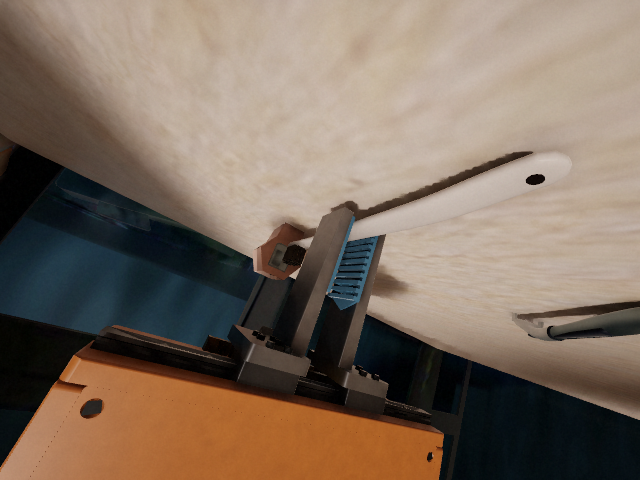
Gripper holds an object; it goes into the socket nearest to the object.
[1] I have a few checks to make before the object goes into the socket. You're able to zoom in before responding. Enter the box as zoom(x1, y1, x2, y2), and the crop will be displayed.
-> zoom(230, 220, 330, 320)
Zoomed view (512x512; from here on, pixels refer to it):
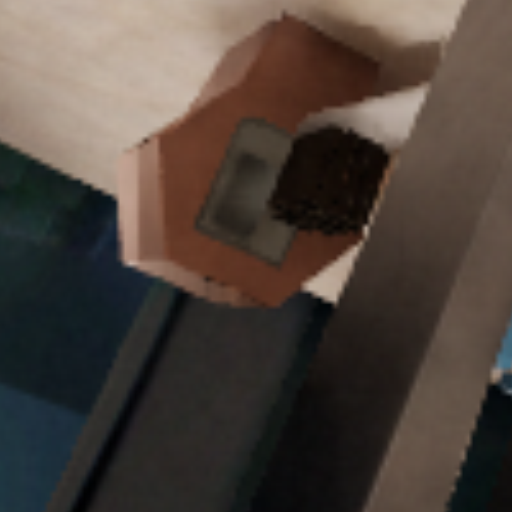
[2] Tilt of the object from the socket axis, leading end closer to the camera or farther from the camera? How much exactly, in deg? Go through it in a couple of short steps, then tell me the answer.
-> If it were straight, the object would be seen about 17° from end-on
It's seen about 24° from end-on
Its rear end leans 24 - 17 = 7° farther from the camera, so its leading end points closer to the camera
Final answer: closer, 7 degrees
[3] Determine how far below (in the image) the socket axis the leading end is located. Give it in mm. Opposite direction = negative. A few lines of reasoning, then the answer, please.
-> Leading end at (304, 181), socket at (263, 190)
Gap along the axis ≈ 19.7 mm
Pushed straight in, it lands at (271, 188)
Its miss has a component of 0.2 px up in the image
Scale that way ≈ 5.57 px/mm
Offset = 0.2 / 5.57 = 0.0 mm
Final answer: 0.0
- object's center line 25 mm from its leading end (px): (372, 162)
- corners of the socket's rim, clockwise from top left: (246, 117), (327, 159), (281, 262), (196, 222)
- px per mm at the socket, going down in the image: 5.6
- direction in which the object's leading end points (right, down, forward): [-0.51, 0.16, 0.84]
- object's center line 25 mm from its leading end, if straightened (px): (354, 170)
